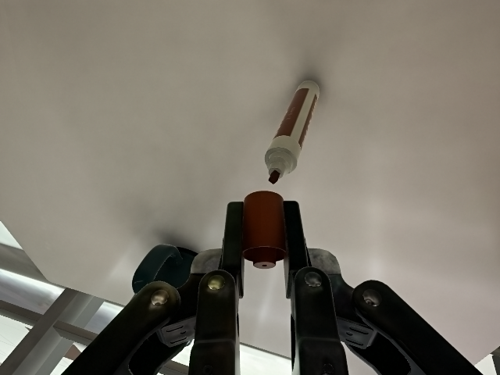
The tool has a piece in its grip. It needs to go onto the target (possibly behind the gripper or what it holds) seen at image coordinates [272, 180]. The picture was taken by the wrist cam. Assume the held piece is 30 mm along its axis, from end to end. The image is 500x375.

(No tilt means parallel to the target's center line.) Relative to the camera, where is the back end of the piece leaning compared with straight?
Away from the camera
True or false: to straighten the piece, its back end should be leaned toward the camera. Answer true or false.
true
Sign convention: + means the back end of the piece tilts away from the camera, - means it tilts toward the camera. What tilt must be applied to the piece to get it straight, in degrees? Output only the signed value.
-13
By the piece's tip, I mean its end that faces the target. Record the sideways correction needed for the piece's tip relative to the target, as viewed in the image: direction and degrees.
Right, 19°
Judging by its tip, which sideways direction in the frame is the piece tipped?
Left
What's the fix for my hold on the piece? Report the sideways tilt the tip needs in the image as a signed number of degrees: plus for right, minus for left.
19°
